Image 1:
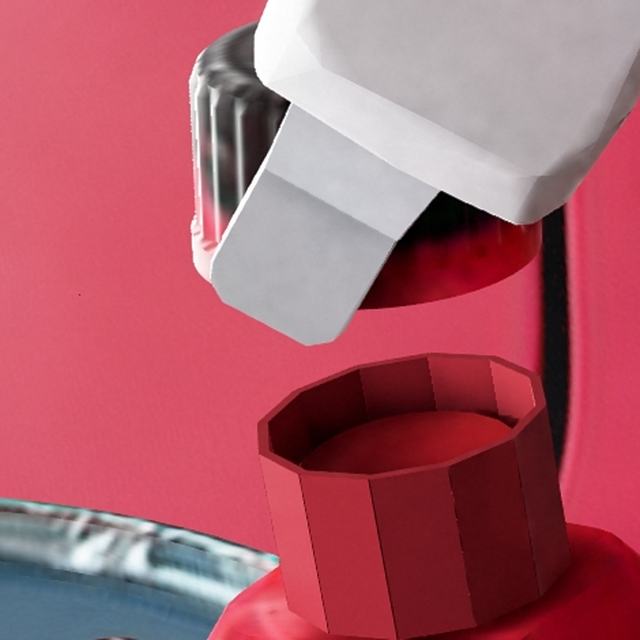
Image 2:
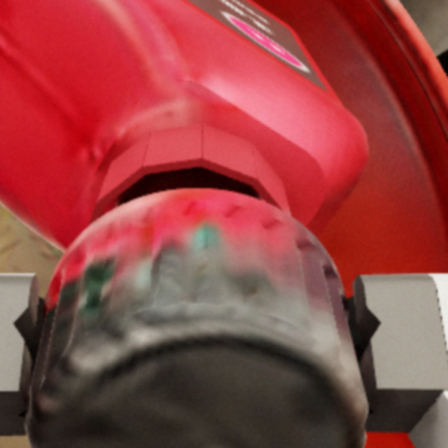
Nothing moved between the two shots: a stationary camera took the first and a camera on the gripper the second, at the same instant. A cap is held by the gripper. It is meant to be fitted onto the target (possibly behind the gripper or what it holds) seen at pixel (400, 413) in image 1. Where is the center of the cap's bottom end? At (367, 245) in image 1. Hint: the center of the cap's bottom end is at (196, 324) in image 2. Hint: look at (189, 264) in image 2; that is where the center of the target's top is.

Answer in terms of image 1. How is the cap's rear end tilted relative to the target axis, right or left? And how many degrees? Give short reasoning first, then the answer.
Leading end at (367, 245)
10 mm back along its center line: (363, 171)
If it were straight, that would be at (354, 173)
The difference has a component of 8.5 px right
At about 7.89 px/mm, that's 8.5 / 7.89 = 1.1 mm
Its rear end leans asin(1.1 / 10) = 6° that way, so its leading end points left
=> Right, 6 degrees

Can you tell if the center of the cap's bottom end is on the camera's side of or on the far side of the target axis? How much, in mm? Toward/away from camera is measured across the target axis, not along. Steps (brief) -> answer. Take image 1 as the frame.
Image 1: leading end at (367, 245), target at (400, 413)
Image 2: leading end at (196, 324), target at (189, 264)
Let g be the gap along the axis, d the offset away from image 1's camera, and s the offset to the right in image 1
s ≈ -0.4 mm
In image 1 it looks 21.8 mm out along the axis: 0.92 g + 0.4 d = 21.8
In image 2 it looks 1.5 mm across the axis (right is positive): 0.98 d + 0.22 s = 1.5
Solving: g = 23.0 mm, d = 1.6 mm
=> Far side, 1.6 mm
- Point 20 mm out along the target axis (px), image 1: (375, 271)
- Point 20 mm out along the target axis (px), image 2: (187, 318)
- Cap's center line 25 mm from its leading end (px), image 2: (198, 441)
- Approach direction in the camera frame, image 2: [-0.02, -0.38, 0.92]
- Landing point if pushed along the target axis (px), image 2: (198, 261)
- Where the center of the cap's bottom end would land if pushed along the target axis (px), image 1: (396, 409)

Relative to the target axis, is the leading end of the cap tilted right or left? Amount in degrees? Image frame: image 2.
Left, 1 degree
